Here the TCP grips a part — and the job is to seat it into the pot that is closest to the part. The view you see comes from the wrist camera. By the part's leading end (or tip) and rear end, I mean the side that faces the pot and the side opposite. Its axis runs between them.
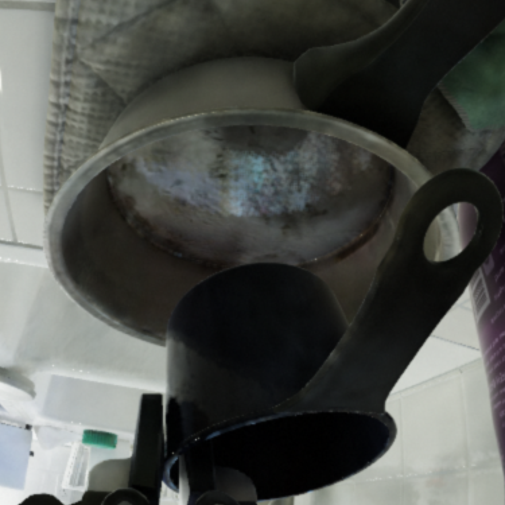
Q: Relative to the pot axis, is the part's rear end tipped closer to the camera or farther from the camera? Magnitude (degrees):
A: 16° closer
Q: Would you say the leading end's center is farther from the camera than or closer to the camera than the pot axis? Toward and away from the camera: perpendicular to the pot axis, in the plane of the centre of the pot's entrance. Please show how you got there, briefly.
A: Leading end at (253, 325), pot at (253, 285)
Gap along the axis ≈ 12.7 mm
Pushed straight in, it lands at (253, 297)
Its miss has a component of 12.7 px farther from the camera
Scale that way ≈ 1.22 px/mm
Offset = 12.7 / 1.22 = 10.4 mm
Final answer: farther
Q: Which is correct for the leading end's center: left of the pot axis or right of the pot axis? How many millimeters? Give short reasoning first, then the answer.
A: Leading end at (253, 325), pot at (253, 285)
Gap along the axis ≈ 12.7 mm
Pushed straight in, it lands at (253, 297)
Its miss has a component of 0.1 px left
Scale that way ≈ 2.44 px/mm
Offset = 0.1 / 2.44 = 0.0 mm
Final answer: 0.0 mm
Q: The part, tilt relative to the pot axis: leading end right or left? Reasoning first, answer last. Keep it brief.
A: Leading end at (253, 325)
50 mm back along its center line: (276, 437)
If it were straight, that would be at (248, 449)
The difference has a component of 26.0 px right
At about 2.85 px/mm, that's 26.0 / 2.85 = 9.1 mm
Its rear end leans asin(9.1 / 50) = 10° that way, so its leading end points left
Final answer: left
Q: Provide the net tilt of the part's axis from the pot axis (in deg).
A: 19
